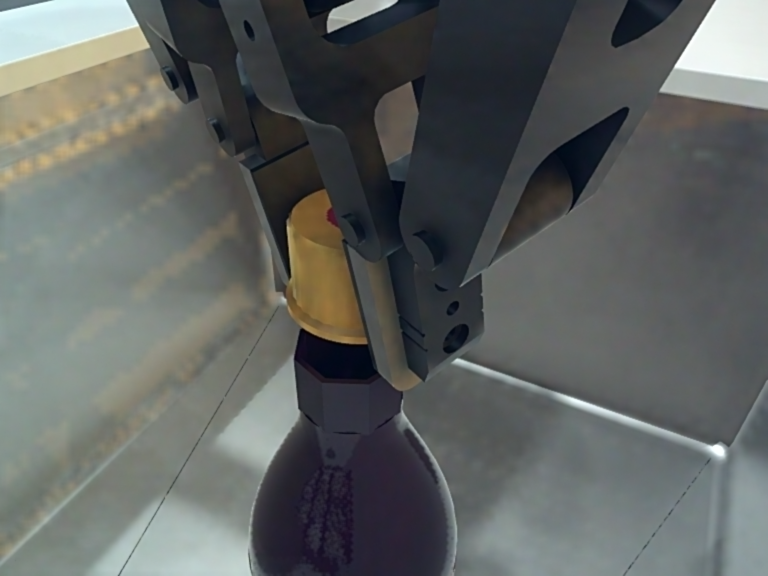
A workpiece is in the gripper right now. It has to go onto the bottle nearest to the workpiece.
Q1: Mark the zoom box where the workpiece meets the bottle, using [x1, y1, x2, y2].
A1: [230, 200, 440, 410]
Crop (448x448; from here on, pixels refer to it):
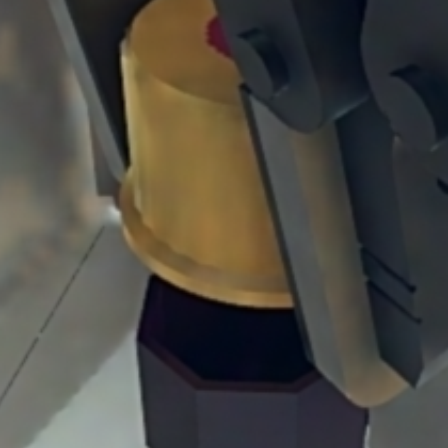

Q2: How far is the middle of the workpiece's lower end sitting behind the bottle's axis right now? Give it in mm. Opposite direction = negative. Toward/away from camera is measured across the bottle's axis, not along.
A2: +2.1

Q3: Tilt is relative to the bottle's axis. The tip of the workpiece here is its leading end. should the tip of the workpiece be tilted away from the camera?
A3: yes

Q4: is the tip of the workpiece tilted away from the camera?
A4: no
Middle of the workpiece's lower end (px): (282, 203)
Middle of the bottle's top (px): (255, 310)
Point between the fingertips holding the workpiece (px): (298, 199)
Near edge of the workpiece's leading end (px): (285, 307)
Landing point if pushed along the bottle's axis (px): (282, 296)
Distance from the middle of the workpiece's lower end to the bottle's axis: 3.7 mm
